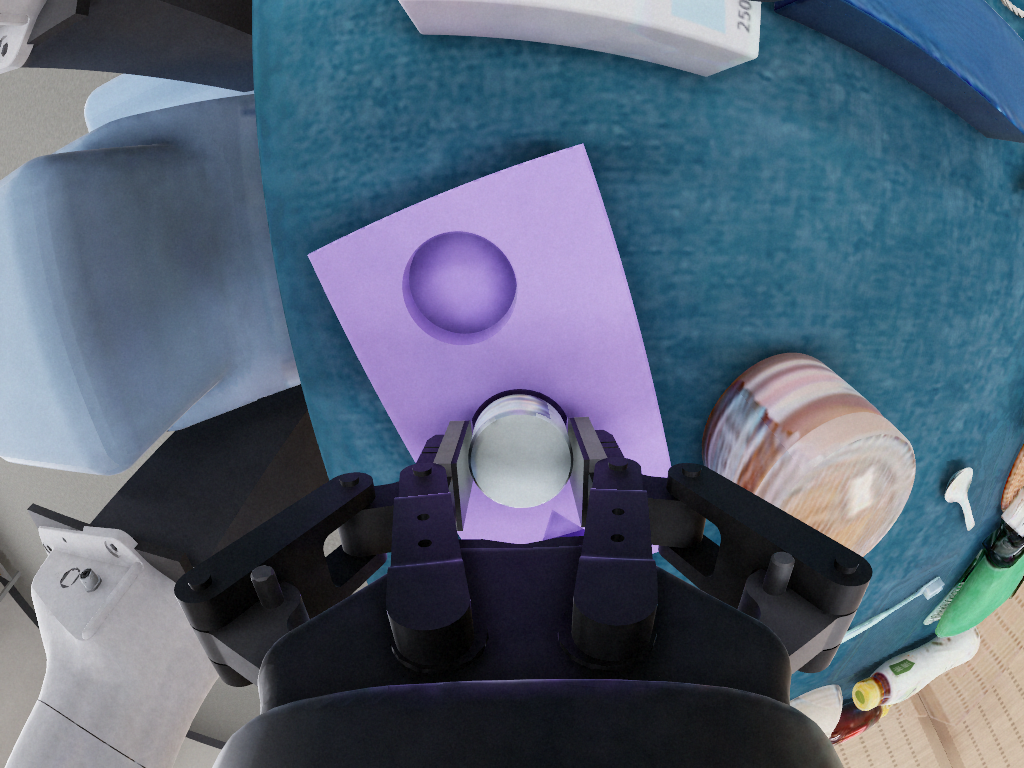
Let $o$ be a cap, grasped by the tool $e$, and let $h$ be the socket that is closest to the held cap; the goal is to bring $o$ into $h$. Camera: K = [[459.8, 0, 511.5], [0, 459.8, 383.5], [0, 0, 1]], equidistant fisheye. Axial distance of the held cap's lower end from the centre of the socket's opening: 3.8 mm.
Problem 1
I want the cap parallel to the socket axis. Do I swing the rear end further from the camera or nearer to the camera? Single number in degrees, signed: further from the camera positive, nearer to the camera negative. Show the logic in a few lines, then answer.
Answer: Leading end at (520, 440)
10 mm back along its center line: (520, 452)
If it were straight, that would be at (521, 457)
The difference has a component of 4.5 px nearer to the camera
At about 2.44 px/mm, that's 4.5 / 2.44 = 1.8 mm
Its rear end leans asin(1.8 / 10) = 10° that way, so its leading end points further from the camera
Answer: 10

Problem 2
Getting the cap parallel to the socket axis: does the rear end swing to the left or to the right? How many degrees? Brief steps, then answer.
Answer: Leading end at (520, 440)
10 mm back along its center line: (520, 452)
If it were straight, that would be at (521, 457)
The difference has a component of 0.0 px to the left
At about 3.01 px/mm, that's 0.0 / 3.01 = 0.0 mm
Its rear end leans asin(0.0 / 10) = 0° that way
Answer: 0°
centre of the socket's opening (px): (520, 435)
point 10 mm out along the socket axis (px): (521, 450)
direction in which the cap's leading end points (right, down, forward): [0.00, -0.27, 0.96]
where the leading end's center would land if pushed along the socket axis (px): (520, 435)
